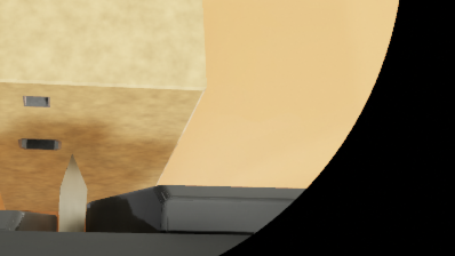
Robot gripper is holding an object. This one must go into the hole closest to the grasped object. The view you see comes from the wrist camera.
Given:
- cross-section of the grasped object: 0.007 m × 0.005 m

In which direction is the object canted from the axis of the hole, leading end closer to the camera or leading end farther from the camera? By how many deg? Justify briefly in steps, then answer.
Leading end at (72, 153)
10 mm back along its center line: (71, 197)
If it were straight, that would be at (71, 197)
The difference has a component of 0.0 px farther from the camera
At about 1.23 px/mm, that's 0.0 / 1.23 = 0.0 mm
Its back end leans asin(0.0 / 10) = 0° that way
Answer: 0 degrees
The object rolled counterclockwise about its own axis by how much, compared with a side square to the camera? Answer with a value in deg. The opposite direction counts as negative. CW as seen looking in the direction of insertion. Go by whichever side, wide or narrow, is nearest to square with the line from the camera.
-9
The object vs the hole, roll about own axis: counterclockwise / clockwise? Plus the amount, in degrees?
8 degrees clockwise
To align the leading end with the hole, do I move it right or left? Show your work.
Leading end at (72, 153), hole at (39, 144)
Gap along the axis ≈ 2.0 mm
Pushed straight in, it lands at (72, 145)
Its miss has a component of 32.9 px right
Scale that way ≈ 4.5 px/mm
Offset = 32.9 / 4.5 = 7.3 mm
Answer: left
